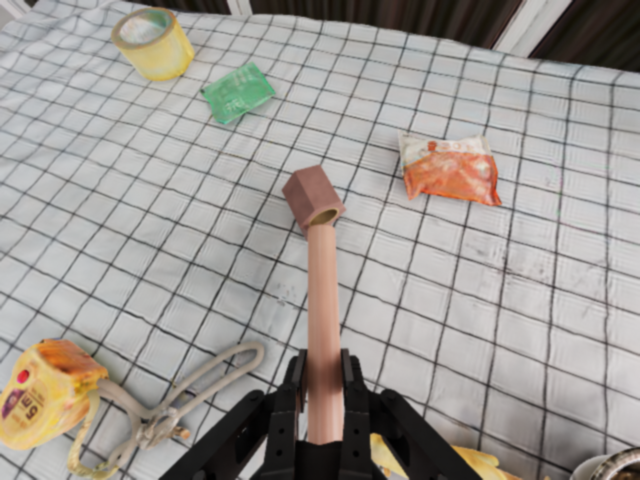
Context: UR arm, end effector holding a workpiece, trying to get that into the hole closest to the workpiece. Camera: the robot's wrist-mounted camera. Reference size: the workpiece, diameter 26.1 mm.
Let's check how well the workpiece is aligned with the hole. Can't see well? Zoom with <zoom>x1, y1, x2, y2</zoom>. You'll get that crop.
<zoom>270, 150, 420, 300</zoom>
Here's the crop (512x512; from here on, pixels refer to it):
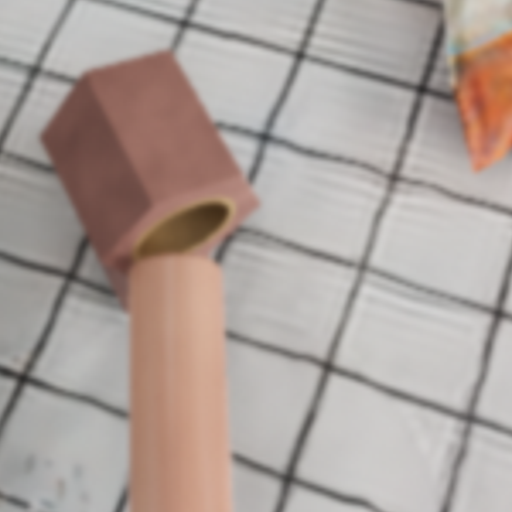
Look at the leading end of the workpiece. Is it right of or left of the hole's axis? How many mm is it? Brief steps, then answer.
Leading end at (175, 269), hole at (184, 232)
Gap along the axis ≈ 8.2 mm
Pushed straight in, it lands at (162, 245)
Its miss has a component of 25.0 px left
Scale that way ≈ 3.54 px/mm
Offset = 25.0 / 3.54 = 7.1 mm
Answer: Left, 7.1 mm
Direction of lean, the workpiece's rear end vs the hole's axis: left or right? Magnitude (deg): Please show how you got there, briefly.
Leading end at (175, 269)
50 mm back along its center line: (179, 450)
If it were straight, that would be at (258, 431)
The difference has a component of 78.7 px left
At about 3.86 px/mm, that's 78.7 / 3.86 = 20.4 mm
Its rear end leans asin(20.4 / 50) = 24° that way, so its leading end points right
Answer: Left, 24°
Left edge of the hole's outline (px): (139, 256)
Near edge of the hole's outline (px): (175, 214)
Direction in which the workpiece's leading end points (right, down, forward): [-0.02, -0.95, 0.32]
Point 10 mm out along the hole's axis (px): (199, 262)
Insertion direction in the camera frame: [-0.43, -0.85, 0.29]
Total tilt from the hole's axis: 25°
